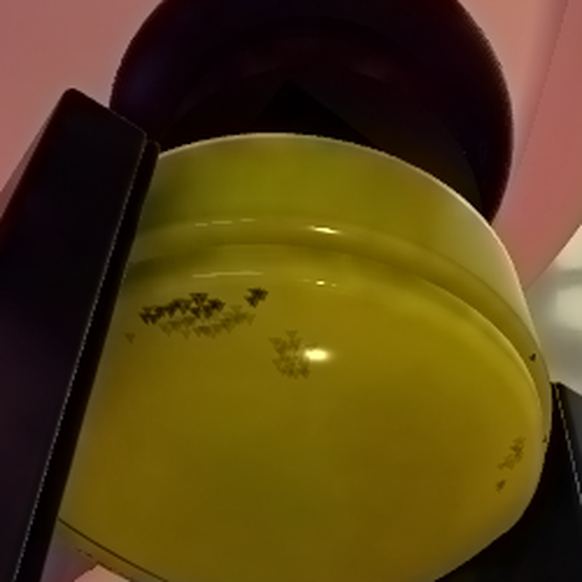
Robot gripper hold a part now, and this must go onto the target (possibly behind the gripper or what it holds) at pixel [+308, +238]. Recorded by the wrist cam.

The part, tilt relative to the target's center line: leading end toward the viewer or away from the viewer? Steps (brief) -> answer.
If it were straight, the part would be seen about 31° from end-on
It's seen about 44° from end-on
Its back end leans 44 - 31 = 13° away from the viewer, so its leading end points toward the viewer
=> toward

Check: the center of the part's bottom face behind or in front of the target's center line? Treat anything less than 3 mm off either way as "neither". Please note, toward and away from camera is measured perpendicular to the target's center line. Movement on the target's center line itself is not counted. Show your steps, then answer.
Leading end at (279, 346), target at (308, 238)
Gap along the axis ≈ 10.3 mm
Pushed straight on, it lands at (283, 288)
Its miss has a component of 51.5 px away from the viewer
Scale that way ≈ 9.86 px/mm
Offset = 51.5 / 9.86 = 5.2 mm
=> behind

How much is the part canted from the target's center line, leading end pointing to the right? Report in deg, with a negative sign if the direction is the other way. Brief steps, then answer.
Leading end at (279, 346)
10 mm back along its center line: (271, 438)
If it were straight, that would be at (273, 416)
The difference has a component of 1.1 px to the left
At about 13.76 px/mm, that's 1.1 / 13.76 = 0.1 mm
Its back end leans asin(0.1 / 10) = 1° that way, so its leading end points to the right
=> 1

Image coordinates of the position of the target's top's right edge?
(483, 244)

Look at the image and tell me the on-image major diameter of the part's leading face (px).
484 px

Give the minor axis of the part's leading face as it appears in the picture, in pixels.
357 px

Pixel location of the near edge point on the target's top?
(316, 64)
